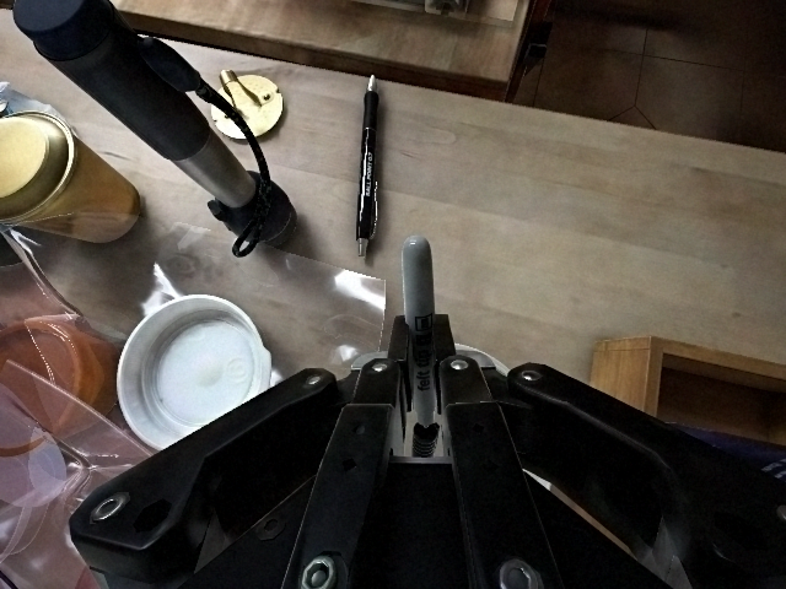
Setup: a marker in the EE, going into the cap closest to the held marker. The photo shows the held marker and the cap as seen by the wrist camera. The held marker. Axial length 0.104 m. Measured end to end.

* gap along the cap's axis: 2.8 mm
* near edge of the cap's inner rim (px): (424, 439)
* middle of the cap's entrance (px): (425, 430)
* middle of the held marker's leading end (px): (426, 426)

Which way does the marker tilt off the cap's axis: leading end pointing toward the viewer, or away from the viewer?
away

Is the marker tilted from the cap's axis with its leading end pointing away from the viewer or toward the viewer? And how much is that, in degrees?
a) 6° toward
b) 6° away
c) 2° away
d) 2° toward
c

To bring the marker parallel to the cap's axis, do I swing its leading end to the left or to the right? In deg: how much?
6° left

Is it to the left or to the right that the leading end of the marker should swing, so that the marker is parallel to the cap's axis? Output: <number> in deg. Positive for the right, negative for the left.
-6
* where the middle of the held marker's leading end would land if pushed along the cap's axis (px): (425, 429)
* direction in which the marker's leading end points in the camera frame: [0.09, 0.83, 0.56]
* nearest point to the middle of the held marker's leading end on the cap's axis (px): (425, 426)
